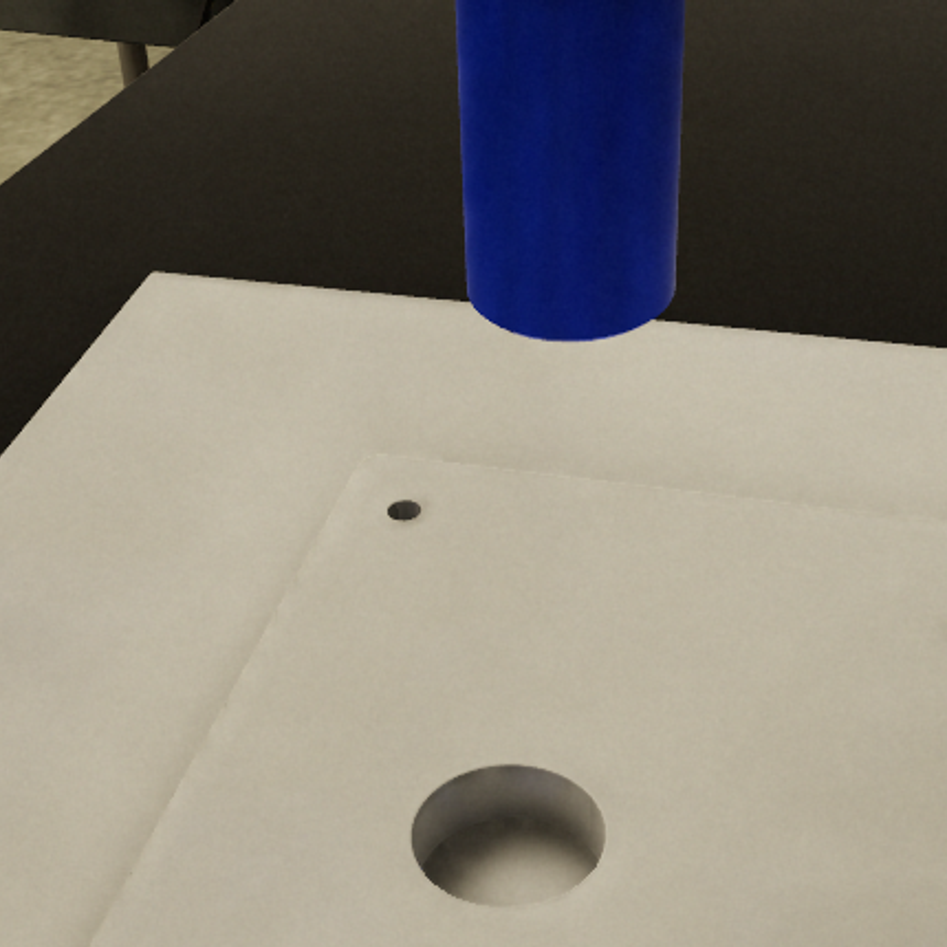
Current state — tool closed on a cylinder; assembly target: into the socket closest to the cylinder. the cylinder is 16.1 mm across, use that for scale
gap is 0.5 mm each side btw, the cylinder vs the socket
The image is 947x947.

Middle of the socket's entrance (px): (508, 832)
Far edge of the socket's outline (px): (507, 764)
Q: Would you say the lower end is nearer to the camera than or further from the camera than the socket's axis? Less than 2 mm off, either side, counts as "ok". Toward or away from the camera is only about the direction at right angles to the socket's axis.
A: Further
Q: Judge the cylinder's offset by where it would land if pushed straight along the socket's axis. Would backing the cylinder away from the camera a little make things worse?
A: Yes
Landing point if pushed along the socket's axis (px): (578, 752)
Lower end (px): (570, 291)
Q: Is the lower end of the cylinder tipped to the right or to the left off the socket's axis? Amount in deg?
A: 0.7° left
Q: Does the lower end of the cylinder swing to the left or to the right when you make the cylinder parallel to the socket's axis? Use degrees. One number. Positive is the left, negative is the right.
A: -0.7
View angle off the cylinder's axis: 59.9°
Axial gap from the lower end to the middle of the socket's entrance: 49.2 mm
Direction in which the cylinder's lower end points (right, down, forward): [0.05, 0.80, 0.60]
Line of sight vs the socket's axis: 43.9°
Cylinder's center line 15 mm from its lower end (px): (570, 111)
